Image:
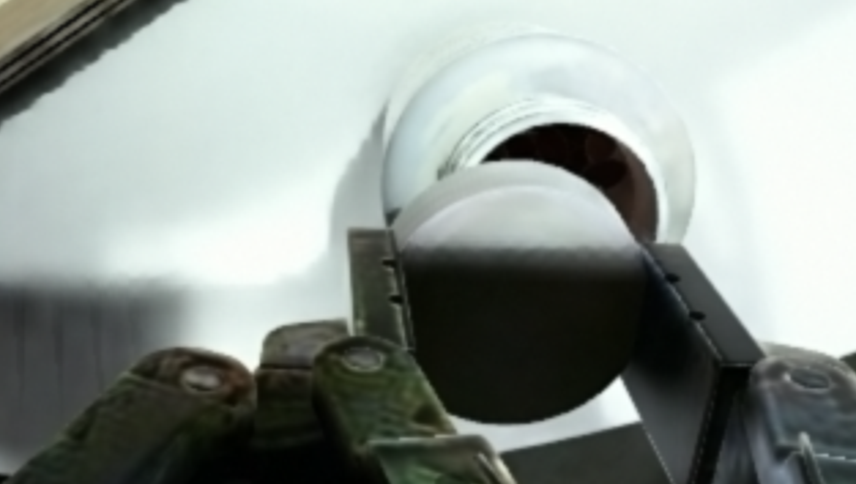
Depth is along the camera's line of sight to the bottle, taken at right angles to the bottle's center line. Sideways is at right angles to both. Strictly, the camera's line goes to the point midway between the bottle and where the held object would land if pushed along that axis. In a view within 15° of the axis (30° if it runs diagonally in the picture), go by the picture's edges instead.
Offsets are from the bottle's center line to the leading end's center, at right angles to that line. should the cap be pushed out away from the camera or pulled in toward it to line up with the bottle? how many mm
pulled in toward the camera, 2.9 mm
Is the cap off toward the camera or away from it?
away
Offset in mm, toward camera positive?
-2.9 mm
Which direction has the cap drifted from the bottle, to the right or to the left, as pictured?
It has drifted to the left.
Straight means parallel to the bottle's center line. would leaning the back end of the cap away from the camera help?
no
